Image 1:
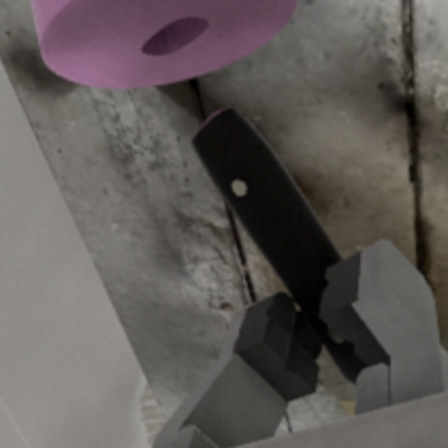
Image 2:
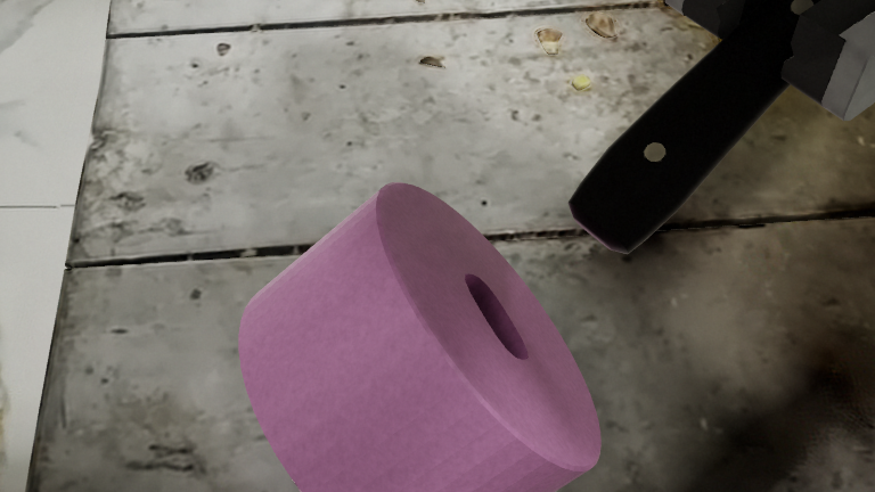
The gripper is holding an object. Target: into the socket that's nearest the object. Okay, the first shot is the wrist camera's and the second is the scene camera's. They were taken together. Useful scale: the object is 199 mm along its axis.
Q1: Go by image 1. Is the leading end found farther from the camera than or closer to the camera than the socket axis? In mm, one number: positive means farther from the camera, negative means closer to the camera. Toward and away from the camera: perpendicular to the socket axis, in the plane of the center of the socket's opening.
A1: -0.7
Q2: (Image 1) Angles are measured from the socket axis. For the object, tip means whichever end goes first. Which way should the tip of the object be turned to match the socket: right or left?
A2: Right
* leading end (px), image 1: [210, 119]
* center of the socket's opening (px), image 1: [174, 37]
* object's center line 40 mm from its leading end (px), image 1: [296, 252]
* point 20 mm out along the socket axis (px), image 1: [192, 105]
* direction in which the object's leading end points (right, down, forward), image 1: [-0.53, -0.83, 0.19]
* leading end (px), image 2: [588, 232]
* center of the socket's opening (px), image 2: [496, 315]
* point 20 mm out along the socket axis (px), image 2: [573, 259]
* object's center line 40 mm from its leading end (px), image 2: [732, 91]
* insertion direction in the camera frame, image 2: [-0.75, 0.59, 0.31]
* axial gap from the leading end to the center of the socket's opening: 25.1 mm
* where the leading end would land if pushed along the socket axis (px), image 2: [492, 303]
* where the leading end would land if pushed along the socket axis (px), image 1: [187, 32]
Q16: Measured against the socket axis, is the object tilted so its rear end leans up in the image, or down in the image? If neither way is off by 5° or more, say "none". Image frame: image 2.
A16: up
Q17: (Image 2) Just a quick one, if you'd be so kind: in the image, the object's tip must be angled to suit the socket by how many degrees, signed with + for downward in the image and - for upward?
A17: -8°
